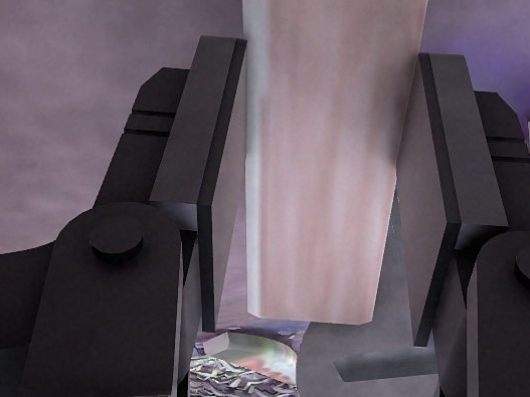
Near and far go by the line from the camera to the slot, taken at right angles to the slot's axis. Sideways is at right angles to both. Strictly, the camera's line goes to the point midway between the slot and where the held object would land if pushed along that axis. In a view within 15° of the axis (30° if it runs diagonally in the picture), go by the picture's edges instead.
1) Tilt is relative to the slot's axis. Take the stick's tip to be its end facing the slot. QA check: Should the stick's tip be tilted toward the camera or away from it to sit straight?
The tip should be tilted 6° away from the camera.
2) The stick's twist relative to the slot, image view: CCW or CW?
CW
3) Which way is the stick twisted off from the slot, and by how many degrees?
Clockwise, 3°
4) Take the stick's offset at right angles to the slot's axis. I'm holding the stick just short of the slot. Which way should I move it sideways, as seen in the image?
Right.
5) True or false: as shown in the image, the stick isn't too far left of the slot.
False
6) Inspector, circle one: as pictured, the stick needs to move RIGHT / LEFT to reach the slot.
Right
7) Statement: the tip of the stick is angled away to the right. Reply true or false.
false
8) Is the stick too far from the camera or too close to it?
Too far from the camera, by 10 mm.
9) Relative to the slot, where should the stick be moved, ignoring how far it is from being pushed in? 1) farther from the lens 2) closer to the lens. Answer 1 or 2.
2
